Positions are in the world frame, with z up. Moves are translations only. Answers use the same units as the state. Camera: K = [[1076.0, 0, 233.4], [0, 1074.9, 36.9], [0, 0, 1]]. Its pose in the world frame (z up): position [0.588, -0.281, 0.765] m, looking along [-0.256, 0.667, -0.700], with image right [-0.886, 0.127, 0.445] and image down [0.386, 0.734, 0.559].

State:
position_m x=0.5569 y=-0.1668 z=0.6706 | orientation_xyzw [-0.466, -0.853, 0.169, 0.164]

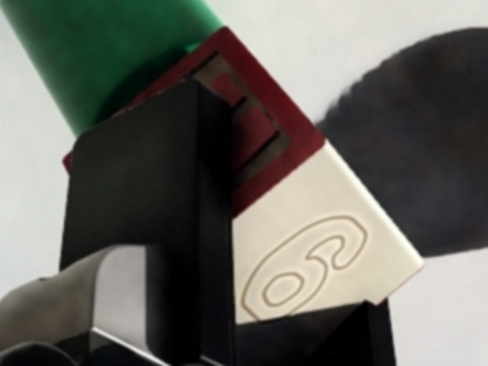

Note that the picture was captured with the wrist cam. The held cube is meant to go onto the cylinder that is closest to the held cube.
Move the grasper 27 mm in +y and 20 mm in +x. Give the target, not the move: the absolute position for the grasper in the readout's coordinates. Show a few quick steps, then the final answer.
Now at x=0.5569 y=-0.1668 z=0.6706
Move by x=0.0200 y=0.0270 z=0.0000
x: 0.5569 + 0.0200 = 0.5769
y: -0.1668 + 0.0270 = -0.1398
z: 0.6706 + 0.0000 = 0.6706
Final answer: x=0.5769 y=-0.1398 z=0.6706
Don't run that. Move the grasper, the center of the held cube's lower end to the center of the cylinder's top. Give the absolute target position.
x=0.5571 y=-0.1673 z=0.6644
